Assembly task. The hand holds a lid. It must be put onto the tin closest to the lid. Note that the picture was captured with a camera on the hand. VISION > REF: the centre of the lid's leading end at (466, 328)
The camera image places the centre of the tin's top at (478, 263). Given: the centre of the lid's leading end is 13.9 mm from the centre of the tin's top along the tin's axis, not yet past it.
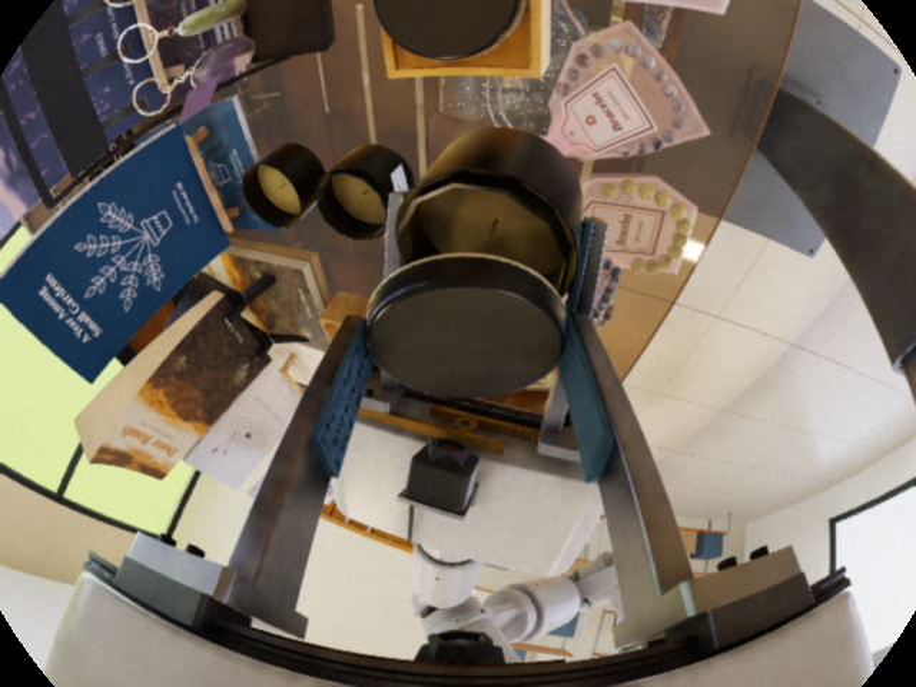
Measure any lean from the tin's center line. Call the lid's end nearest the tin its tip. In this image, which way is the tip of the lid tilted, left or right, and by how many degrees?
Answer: Left, 14.9 degrees

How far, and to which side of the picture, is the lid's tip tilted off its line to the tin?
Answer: 14.9° to the left

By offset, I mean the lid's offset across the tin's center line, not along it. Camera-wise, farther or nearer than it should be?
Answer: Farther

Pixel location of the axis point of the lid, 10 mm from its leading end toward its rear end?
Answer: (465, 353)

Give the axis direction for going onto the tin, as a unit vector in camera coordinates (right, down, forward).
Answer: [0.29, -0.77, 0.57]

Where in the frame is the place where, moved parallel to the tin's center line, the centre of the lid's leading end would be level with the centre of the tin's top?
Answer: (476, 300)
